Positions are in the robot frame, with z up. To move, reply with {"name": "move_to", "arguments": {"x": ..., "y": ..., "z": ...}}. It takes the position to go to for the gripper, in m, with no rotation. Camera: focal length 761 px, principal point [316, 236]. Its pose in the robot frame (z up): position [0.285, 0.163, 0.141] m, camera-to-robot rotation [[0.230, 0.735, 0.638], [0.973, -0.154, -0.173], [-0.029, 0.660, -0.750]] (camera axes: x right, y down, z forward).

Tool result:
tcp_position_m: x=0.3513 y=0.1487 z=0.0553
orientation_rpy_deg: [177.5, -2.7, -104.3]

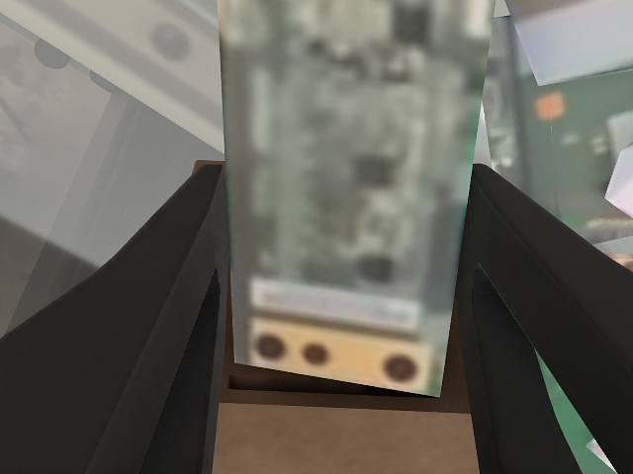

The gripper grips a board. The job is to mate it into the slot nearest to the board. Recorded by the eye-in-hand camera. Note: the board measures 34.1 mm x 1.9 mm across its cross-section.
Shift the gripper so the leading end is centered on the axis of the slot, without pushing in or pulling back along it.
{"name": "move_to", "arguments": {"x": 0.3512, "y": 0.1485, "z": 0.0553}}

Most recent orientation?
[177.5, -2.7, -104.3]
